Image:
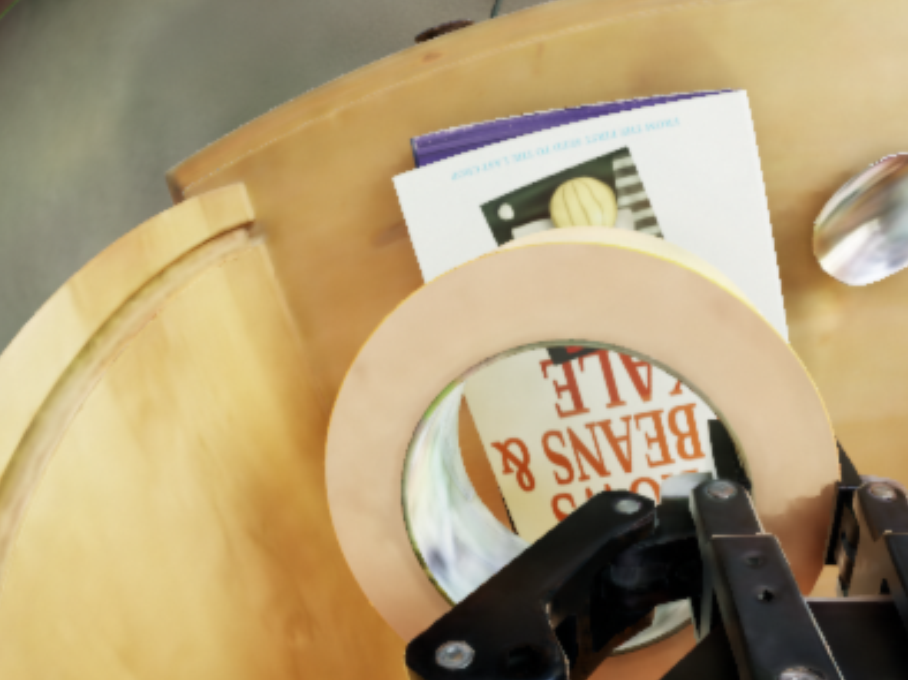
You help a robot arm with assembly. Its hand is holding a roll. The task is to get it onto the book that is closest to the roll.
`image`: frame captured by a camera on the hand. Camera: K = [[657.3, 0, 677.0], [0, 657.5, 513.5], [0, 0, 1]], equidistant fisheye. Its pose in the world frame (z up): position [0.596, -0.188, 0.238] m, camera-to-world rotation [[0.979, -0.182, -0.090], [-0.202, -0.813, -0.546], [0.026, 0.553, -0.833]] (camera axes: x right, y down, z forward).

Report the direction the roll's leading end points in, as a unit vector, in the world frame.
[-0.03, -0.09, -1.00]
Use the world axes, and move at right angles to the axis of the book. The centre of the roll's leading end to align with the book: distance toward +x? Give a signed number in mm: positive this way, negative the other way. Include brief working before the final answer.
Move to the right ≈ 10.8 mm, along [0.93, -0.37, 0.00]
Move further from the camera ≈ -1.8 mm, along [-0.37, -0.93, 0.00]
x: 10.8 × 0.93 + -1.8 × -0.37 = 10.7 mm
So: 10.7
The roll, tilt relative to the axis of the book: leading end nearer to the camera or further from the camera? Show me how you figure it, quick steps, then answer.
If it were straight, the roll would be seen about 28° from end-on
It's seen about 22° from end-on
Its back end leans 28 - 22 = 6° nearer to the camera, so its leading end points further from the camera
So: further
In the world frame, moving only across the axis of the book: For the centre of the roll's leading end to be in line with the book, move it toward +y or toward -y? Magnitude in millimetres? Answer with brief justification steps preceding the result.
Move to the right ≈ 10.8 mm, along [0.93, -0.37, 0.00]
Move further from the camera ≈ -1.8 mm, along [-0.37, -0.93, 0.00]
y: 10.8 × -0.37 + -1.8 × -0.93 = -2.3 mm
So: -y, 2.3 mm
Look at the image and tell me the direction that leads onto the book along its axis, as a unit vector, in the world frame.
[0.00, 0.00, -1.00]
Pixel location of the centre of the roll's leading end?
(588, 440)
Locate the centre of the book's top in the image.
(630, 399)
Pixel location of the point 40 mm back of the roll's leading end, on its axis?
(573, 506)
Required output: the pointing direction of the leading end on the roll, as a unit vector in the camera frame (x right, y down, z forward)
[-0.04, -0.47, 0.88]
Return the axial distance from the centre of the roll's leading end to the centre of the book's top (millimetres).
29.1 mm
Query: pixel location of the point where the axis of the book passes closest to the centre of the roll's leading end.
(627, 440)
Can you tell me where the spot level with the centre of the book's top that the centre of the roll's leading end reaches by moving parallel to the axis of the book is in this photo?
(596, 399)
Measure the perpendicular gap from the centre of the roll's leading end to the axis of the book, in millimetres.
11.0 mm
